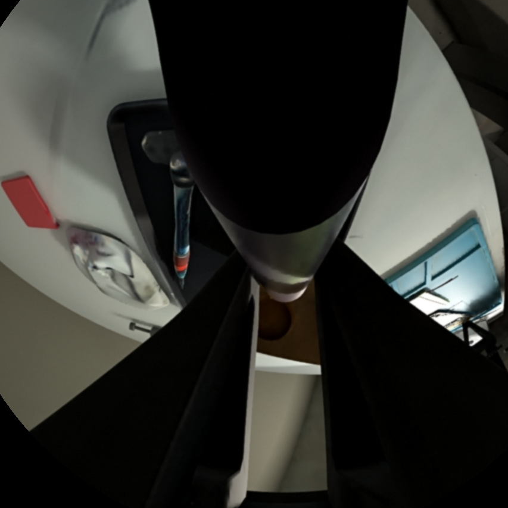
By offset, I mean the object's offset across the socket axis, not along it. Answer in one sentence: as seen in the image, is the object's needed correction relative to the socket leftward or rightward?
Its needed correction is leftward.
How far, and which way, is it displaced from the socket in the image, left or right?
4.6 mm right
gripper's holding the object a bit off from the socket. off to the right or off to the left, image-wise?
to the right
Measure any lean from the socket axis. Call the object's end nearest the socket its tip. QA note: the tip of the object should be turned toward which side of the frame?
Left
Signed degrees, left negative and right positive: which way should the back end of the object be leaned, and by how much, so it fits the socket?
+7°
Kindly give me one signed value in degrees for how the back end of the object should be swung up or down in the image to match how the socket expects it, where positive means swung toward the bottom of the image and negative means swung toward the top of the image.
-7°
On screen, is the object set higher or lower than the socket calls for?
higher
